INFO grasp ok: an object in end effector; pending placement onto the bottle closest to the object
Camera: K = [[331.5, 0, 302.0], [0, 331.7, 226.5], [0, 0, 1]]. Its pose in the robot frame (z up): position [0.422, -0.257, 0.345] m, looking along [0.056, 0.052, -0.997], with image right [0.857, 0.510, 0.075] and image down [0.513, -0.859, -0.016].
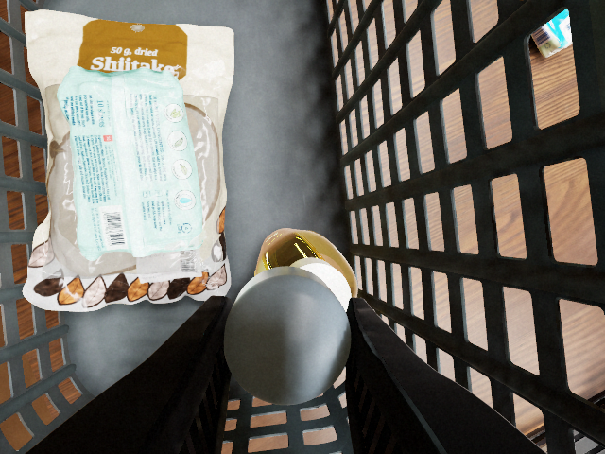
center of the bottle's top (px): (316, 299)
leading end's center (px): (285, 319)
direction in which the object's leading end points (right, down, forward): [-0.08, 0.02, 1.00]
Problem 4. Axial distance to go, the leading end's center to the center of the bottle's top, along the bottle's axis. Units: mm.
Hard to tell from nearly end-on: probably 16 to 30 mm. A side view would help.
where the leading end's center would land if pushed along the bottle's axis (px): (284, 304)
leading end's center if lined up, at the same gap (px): (324, 313)
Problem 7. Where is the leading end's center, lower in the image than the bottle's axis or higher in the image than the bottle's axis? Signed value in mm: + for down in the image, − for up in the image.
1.8
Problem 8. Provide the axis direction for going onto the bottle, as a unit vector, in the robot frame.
[0.00, 0.00, -1.00]
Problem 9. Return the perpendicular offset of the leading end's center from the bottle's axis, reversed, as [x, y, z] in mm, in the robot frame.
[9.8, 7.9, 0.0]
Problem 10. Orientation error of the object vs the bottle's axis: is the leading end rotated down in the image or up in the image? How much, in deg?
0°
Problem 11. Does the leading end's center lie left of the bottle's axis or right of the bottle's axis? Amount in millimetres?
12.4 mm left
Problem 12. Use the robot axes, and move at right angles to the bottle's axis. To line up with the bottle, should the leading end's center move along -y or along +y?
+y
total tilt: 0°
